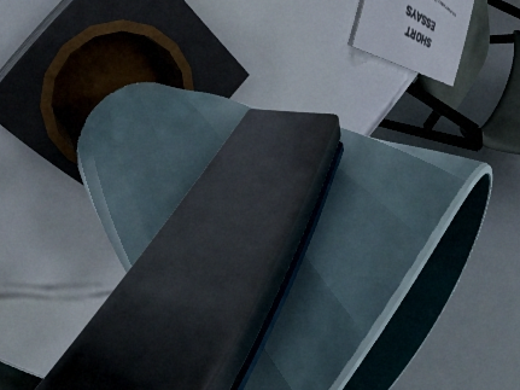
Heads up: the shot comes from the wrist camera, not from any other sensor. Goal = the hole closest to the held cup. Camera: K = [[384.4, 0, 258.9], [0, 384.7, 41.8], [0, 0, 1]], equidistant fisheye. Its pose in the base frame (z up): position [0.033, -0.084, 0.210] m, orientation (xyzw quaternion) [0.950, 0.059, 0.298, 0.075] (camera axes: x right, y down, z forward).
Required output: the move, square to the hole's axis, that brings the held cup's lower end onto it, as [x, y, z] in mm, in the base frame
[-1.7, 10.9, 0.0]

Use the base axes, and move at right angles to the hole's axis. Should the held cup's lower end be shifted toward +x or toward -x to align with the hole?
-x

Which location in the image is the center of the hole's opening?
[120, 101]

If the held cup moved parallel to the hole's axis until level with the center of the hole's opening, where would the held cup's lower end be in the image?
[122, 122]

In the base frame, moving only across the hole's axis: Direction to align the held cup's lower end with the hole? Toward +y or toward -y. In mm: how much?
+y, 10.9 mm

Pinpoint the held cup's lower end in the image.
[140, 147]

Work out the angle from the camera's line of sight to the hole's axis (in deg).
23°

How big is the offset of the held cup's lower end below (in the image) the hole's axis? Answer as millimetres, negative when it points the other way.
11.0

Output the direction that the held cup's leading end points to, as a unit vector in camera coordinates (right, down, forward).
[-0.69, -0.16, 0.71]

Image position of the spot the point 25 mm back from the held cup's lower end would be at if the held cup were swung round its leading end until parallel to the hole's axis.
[160, 174]

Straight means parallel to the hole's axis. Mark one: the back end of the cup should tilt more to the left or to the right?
left

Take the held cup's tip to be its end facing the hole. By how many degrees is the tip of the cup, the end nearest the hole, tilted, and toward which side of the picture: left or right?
10° to the left

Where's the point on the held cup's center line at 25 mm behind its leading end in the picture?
[170, 171]

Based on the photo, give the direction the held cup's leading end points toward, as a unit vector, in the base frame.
[-0.16, -0.02, -0.99]

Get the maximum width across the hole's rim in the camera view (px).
138 px

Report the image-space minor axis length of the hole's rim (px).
128 px
